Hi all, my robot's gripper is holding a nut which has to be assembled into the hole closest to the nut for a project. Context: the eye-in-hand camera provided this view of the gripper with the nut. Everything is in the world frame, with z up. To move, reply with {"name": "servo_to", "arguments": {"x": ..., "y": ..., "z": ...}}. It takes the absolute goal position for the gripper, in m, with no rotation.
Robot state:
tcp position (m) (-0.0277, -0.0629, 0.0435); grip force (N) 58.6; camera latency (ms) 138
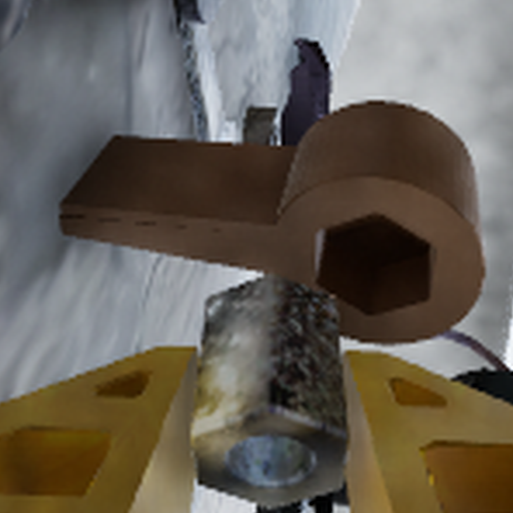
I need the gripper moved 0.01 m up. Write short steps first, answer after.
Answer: Now at (-0.0277, -0.0629, 0.0435)
Move by (0.0000, 0.0000, 0.0100)
x: -0.0277 + 0.0000 = -0.0277
y: -0.0629 + 0.0000 = -0.0629
z: 0.0435 + 0.0100 = 0.0535
Answer: {"name": "servo_to", "arguments": {"x": -0.0277, "y": -0.0629, "z": 0.0535}}
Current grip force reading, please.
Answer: 58.6 N
